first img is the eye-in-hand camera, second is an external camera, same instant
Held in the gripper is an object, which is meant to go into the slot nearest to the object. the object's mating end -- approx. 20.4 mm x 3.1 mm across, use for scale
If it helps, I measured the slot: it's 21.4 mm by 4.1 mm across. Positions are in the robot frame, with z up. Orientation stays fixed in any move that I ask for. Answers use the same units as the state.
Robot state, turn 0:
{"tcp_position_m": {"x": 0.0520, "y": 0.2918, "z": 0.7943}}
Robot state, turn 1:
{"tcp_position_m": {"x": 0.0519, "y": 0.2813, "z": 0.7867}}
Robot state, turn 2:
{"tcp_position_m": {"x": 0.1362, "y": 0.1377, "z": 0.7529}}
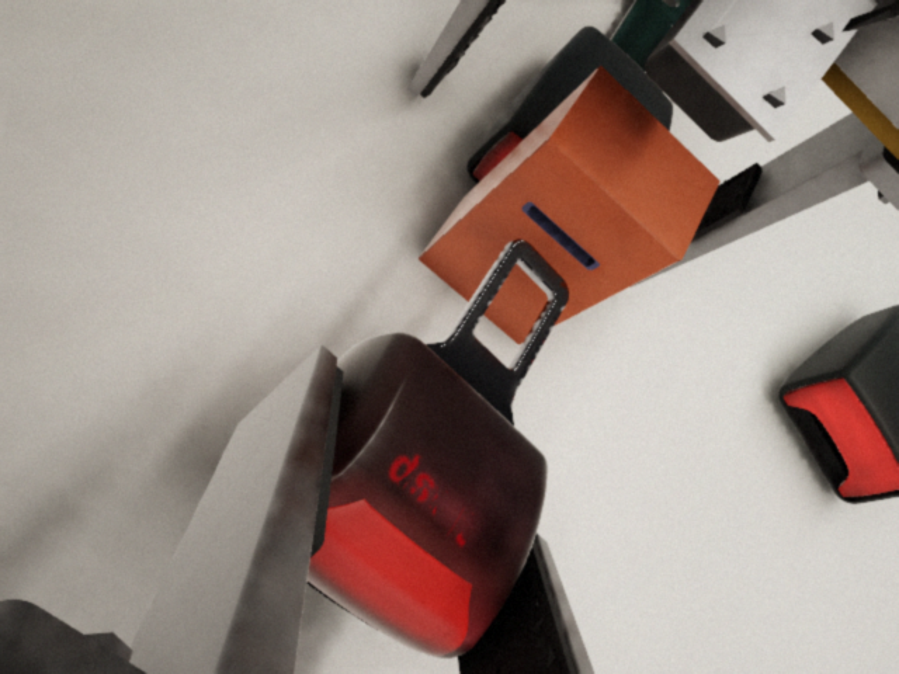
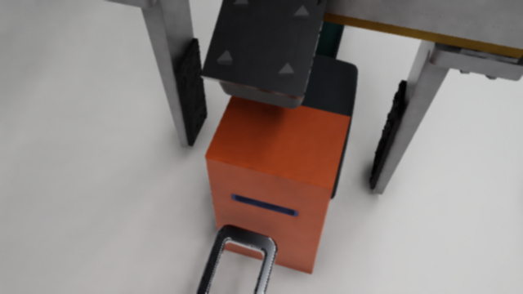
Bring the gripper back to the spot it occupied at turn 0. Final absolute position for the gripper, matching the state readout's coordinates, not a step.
{"x": 0.0520, "y": 0.2918, "z": 0.7943}

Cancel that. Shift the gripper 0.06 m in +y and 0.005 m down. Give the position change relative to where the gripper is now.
{"x": 0.0000, "y": 0.0600, "z": -0.0050}
